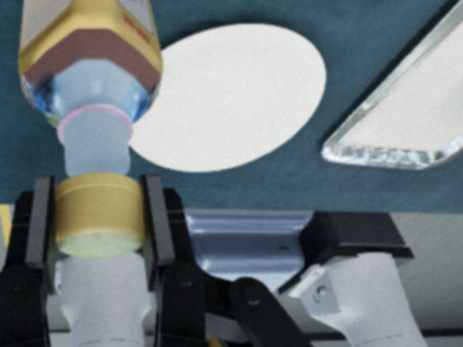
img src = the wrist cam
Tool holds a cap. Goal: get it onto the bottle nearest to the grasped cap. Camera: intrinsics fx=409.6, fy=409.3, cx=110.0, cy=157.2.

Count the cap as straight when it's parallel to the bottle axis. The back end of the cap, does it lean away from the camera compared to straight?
Yes
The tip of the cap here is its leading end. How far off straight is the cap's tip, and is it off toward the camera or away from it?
7.8°, toward the camera
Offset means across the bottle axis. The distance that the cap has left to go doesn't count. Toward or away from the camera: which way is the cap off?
Toward the camera
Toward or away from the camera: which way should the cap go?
Away from the camera
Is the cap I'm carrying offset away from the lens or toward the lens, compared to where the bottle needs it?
It's offset toward the lens.
